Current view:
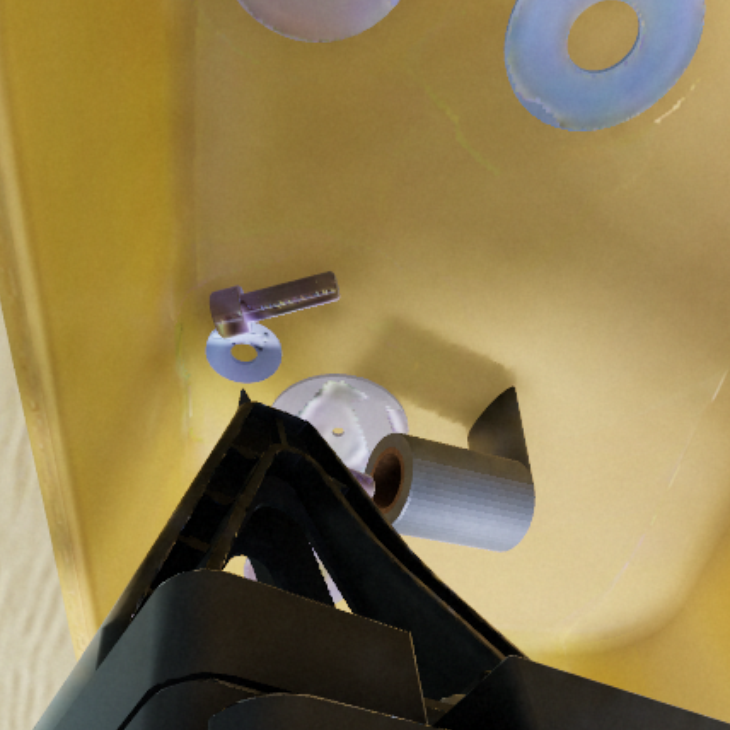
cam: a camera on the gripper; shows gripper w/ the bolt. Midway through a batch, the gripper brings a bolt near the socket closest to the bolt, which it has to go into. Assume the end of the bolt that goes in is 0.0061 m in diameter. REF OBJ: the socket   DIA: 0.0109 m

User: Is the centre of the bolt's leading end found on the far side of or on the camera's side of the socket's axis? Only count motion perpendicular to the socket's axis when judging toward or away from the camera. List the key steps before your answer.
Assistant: Leading end at [367, 492], socket at [386, 480]
Gap along the axis ≈ 7.2 mm
Pushed straight in, it lands at [400, 499]
Its miss has a component of 17.4 px towards the camera
Scale that way ≈ 2.63 px/mm
Offset = 17.4 / 2.63 = 6.6 mm
=> Camera's side
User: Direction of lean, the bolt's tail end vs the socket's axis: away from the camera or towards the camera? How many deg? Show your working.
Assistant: If it were straight, the bolt would be seen about 61° from end-on
It's seen about 61° from end-on
Its tail end leans 61 - 61 = 0°
=> 0°
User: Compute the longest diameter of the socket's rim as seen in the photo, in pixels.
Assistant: 56 px
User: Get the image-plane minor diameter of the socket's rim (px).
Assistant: 28 px
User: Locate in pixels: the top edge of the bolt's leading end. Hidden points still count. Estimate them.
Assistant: [372, 476]
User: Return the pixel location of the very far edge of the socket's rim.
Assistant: [372, 478]
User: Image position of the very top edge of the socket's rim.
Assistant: [391, 452]
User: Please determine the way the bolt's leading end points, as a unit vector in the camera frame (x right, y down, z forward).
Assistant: [0.83, 0.34, 0.45]
